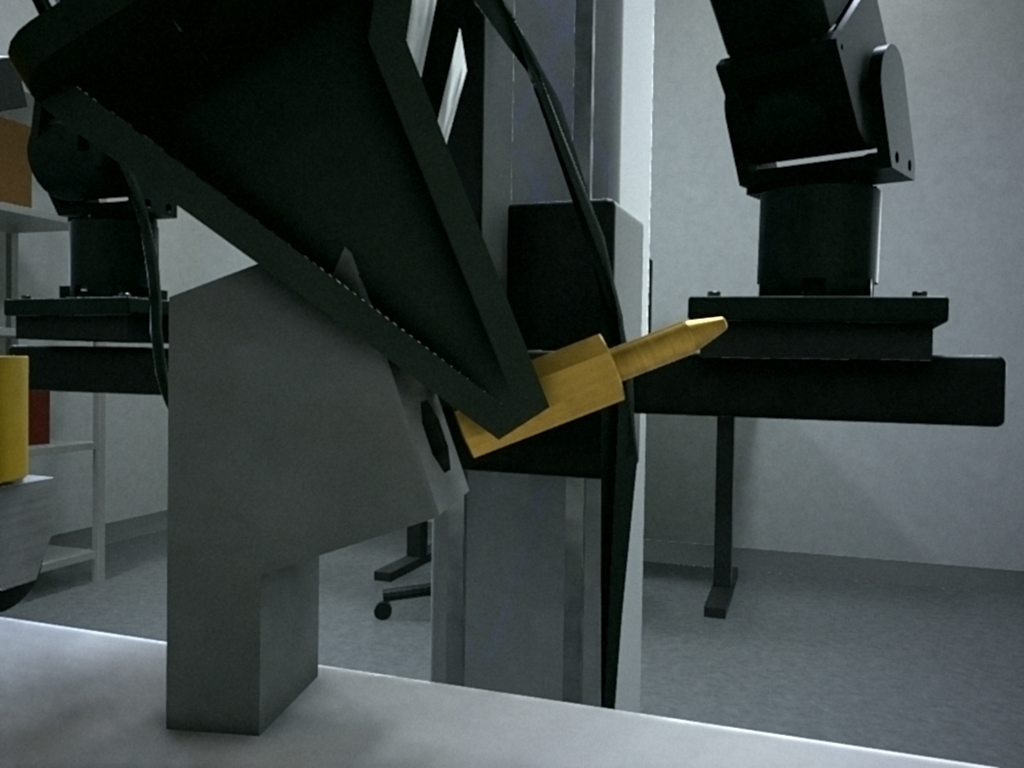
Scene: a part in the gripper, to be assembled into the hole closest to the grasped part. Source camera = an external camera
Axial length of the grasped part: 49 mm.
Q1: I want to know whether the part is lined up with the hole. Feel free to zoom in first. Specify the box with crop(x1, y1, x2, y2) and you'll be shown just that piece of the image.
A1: crop(380, 190, 800, 610)
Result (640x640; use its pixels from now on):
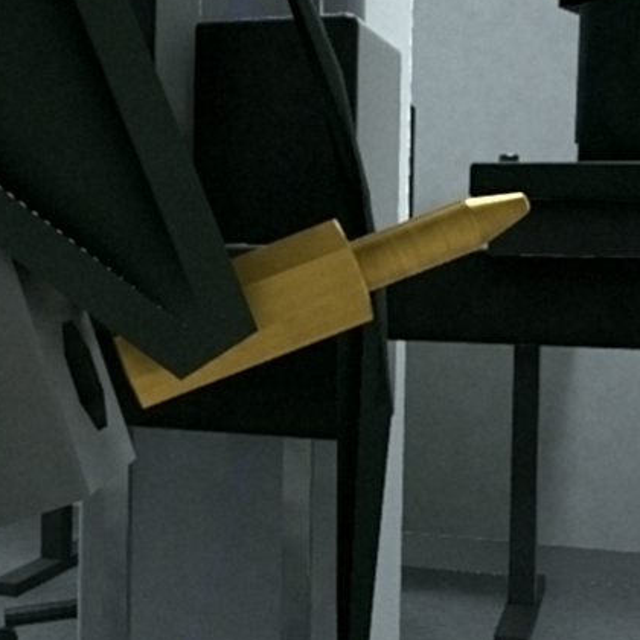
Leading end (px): (123, 358)
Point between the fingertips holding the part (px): (206, 362)
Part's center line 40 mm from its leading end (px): (450, 231)
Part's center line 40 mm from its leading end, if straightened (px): (462, 243)

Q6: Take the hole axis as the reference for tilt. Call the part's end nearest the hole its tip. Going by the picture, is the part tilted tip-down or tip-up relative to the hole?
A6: tip-down

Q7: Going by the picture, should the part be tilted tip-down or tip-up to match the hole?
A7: tip-up
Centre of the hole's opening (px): (85, 374)
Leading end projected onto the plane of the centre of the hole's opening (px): (80, 372)

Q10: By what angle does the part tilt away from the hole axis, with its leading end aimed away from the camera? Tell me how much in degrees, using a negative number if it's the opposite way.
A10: -8

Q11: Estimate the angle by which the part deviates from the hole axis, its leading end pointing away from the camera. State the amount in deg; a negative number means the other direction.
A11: -8

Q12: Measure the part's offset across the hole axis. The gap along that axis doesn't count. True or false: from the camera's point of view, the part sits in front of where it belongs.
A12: True

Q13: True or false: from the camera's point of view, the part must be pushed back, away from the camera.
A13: True
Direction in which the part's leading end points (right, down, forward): [-0.93, 0.36, 0.00]
